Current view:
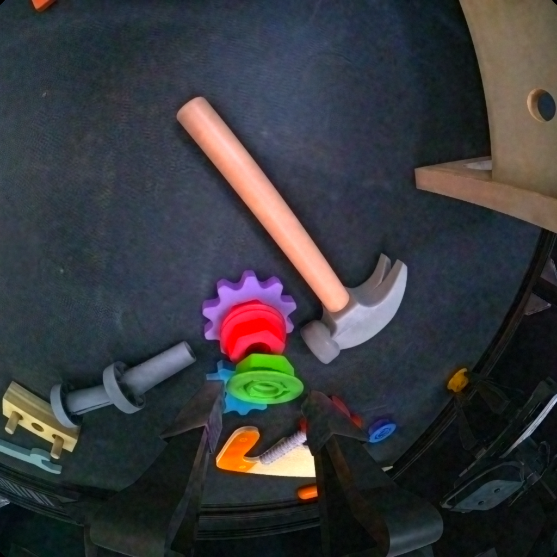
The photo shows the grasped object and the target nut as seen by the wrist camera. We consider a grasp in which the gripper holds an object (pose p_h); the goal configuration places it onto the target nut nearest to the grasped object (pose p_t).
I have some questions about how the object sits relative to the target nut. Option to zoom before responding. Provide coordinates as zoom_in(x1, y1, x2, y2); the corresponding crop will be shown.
zoom_in(210, 300, 320, 410)
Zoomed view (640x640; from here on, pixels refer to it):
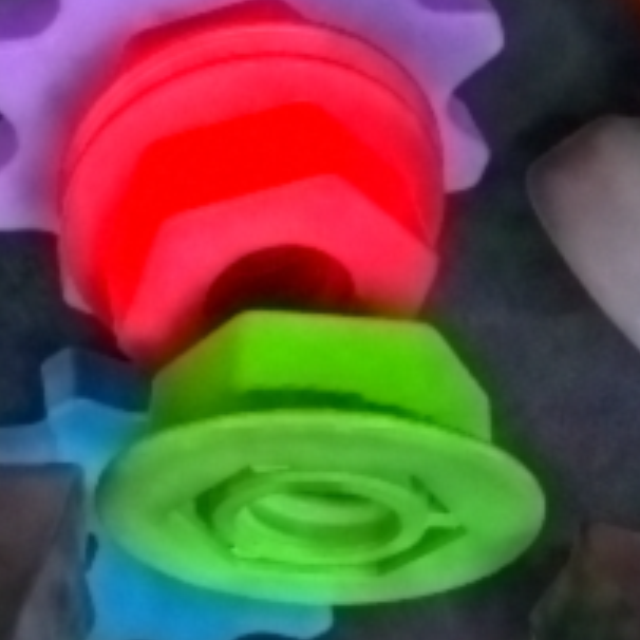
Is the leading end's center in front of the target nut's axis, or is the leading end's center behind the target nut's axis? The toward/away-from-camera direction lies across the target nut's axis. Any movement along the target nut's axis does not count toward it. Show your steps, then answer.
Leading end at (322, 389), target nut at (279, 308)
Gap along the axis ≈ 5.6 mm
Pushed straight on, it lands at (308, 344)
Its miss has a component of 43.2 px away from the viewer
Scale that way ≈ 8.81 px/mm
Offset = 43.2 / 8.81 = 4.9 mm
Final answer: behind
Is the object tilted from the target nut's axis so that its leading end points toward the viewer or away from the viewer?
toward
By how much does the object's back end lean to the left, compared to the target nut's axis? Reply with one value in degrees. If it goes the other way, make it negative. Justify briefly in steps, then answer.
Leading end at (322, 389)
10 mm back along its center line: (319, 499)
If it were straight, that would be at (349, 476)
The difference has a component of 35.4 px to the left
At about 12.99 px/mm, that's 35.4 / 12.99 = 2.7 mm
Its back end leans asin(2.7 / 10) = 16° that way, so its leading end points to the right
Final answer: 16
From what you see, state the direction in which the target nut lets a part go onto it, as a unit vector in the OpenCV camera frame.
[-0.24, -0.41, 0.88]
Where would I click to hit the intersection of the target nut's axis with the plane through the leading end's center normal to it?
(291, 353)
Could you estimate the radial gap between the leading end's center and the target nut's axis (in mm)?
5.1
